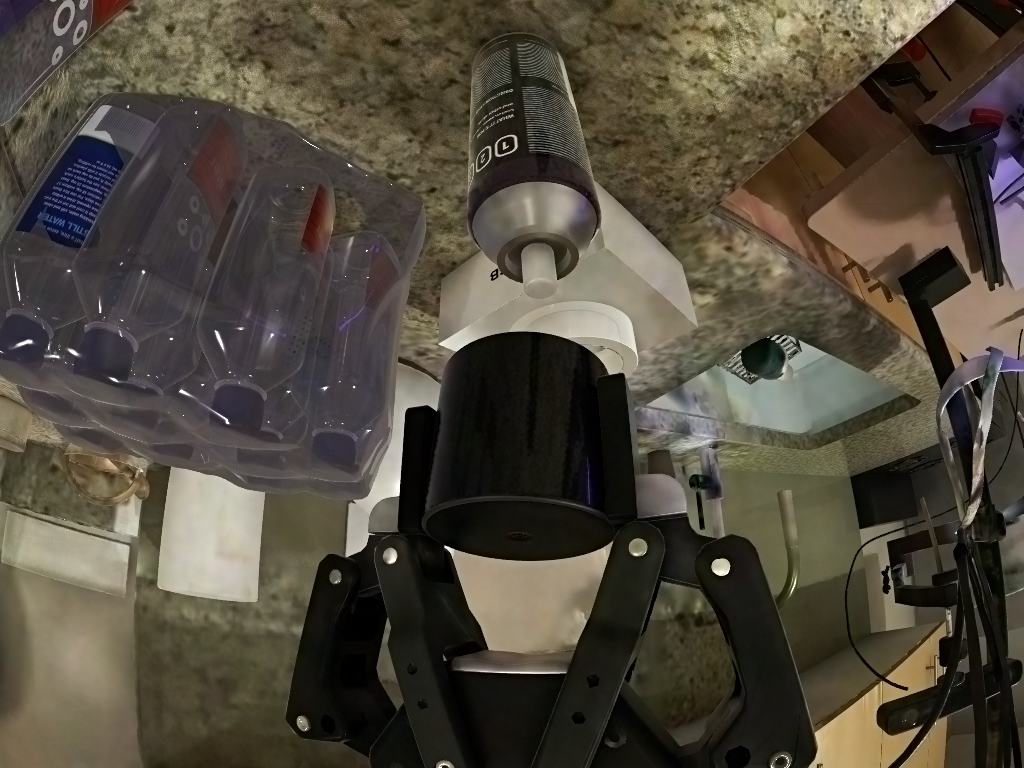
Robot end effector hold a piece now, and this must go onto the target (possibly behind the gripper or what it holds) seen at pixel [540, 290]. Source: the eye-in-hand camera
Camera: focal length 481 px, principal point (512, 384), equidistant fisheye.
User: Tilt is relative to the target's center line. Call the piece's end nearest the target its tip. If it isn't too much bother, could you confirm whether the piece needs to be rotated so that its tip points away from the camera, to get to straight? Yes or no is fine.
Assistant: No

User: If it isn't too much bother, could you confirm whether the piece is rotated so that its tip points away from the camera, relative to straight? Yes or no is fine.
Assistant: Yes

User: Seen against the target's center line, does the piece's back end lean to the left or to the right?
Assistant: left

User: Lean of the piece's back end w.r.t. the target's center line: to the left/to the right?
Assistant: left

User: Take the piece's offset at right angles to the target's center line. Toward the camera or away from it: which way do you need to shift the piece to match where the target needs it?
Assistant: Away

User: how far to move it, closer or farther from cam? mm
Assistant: farther, 1 mm
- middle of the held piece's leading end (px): (526, 388)
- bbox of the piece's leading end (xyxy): [442, 330, 610, 431]
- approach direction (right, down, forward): [-0.03, -0.91, 0.42]
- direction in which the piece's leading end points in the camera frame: [0.05, -0.80, 0.59]
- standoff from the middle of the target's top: 37 mm
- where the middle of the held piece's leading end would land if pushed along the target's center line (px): (521, 290)
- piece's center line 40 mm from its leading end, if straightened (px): (531, 517)
